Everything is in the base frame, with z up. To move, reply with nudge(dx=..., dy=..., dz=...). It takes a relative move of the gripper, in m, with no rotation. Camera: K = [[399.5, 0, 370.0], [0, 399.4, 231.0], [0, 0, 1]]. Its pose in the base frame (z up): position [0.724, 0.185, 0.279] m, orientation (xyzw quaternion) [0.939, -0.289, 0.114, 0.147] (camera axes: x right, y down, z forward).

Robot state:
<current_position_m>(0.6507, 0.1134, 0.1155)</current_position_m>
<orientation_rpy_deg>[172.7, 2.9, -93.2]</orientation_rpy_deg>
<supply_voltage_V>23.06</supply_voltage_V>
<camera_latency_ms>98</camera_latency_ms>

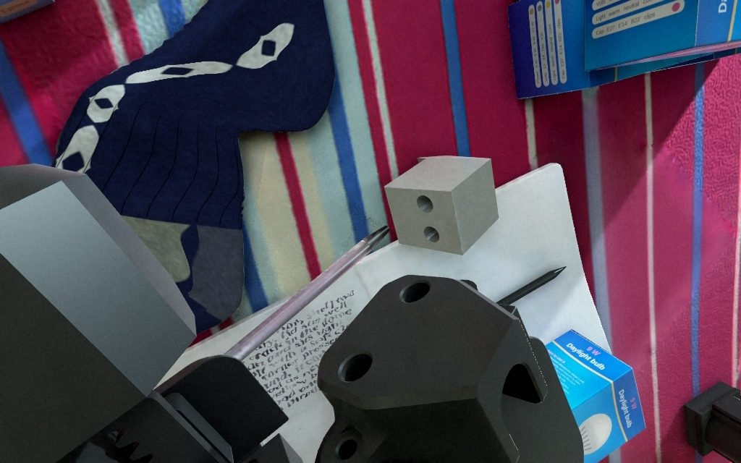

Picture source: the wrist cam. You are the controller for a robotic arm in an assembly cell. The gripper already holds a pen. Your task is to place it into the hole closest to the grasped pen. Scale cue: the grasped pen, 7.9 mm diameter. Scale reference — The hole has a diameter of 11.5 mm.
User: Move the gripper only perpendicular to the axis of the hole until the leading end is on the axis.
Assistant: nudge(dx=-0.0023, dy=-0.0039, dz=-0.0030)
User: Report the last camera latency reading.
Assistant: 98 ms
